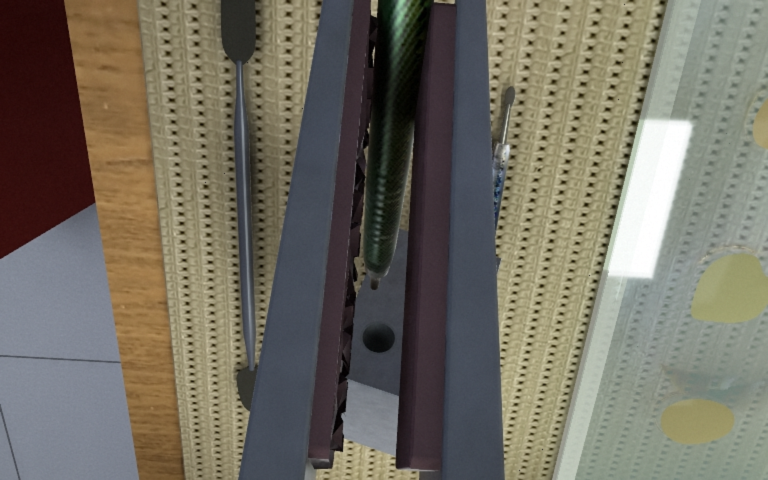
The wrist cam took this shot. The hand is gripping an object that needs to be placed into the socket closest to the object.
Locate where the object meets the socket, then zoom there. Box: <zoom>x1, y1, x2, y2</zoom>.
<zoom>260, 160, 540, 440</zoom>
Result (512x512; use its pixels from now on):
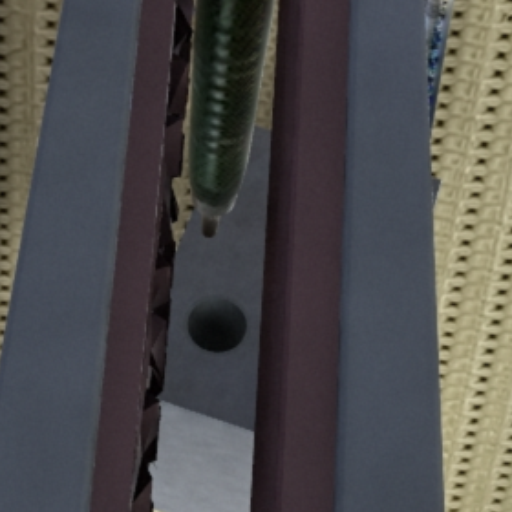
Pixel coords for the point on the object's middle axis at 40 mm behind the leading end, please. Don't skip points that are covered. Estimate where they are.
[231, 9]
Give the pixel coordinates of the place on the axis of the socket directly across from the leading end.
[227, 198]
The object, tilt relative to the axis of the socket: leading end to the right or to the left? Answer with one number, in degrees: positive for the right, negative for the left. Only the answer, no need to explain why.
-1
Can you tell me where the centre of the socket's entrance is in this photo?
[217, 325]
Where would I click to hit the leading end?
[209, 233]
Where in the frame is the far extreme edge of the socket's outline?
[218, 298]
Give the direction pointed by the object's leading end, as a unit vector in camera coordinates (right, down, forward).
[-0.06, 0.57, 0.82]
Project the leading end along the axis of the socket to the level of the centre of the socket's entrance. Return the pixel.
[201, 356]
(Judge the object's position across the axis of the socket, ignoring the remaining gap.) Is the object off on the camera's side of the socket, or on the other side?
the camera's side
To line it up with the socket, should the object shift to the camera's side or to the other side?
the other side
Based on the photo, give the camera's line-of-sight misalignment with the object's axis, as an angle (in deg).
30°
